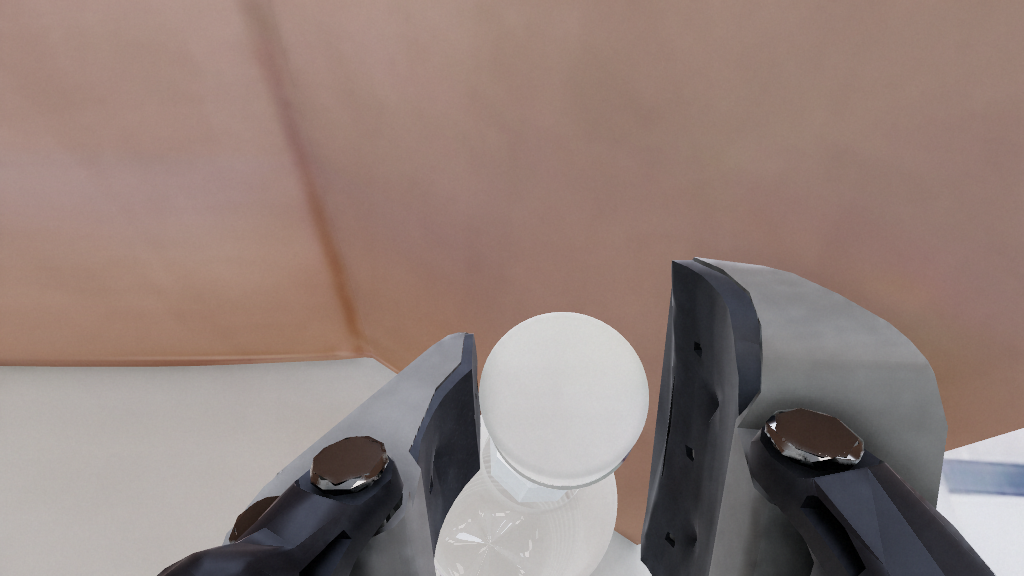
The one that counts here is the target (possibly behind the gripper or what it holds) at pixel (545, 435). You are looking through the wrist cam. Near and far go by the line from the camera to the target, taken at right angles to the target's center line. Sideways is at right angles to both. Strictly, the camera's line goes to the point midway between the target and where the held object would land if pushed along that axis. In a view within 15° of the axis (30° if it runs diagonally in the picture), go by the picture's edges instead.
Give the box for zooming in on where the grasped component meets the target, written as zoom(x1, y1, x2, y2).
zoom(470, 270, 690, 490)
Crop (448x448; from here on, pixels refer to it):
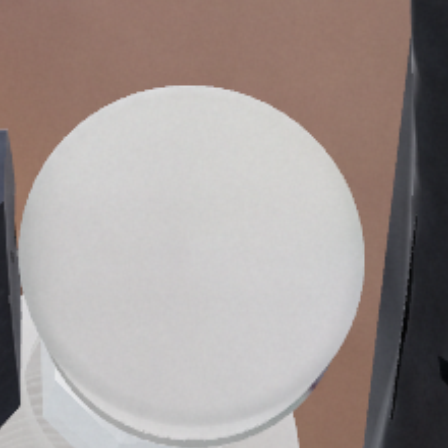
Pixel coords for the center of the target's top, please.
(154, 337)
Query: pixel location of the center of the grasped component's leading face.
(188, 284)
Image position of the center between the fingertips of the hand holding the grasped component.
(187, 186)
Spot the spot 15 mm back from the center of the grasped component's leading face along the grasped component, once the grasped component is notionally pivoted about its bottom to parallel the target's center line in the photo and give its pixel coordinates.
(219, 230)
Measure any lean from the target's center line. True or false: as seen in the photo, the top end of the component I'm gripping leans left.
True
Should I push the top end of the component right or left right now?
Right
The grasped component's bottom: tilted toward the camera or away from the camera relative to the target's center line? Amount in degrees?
Away, 13°
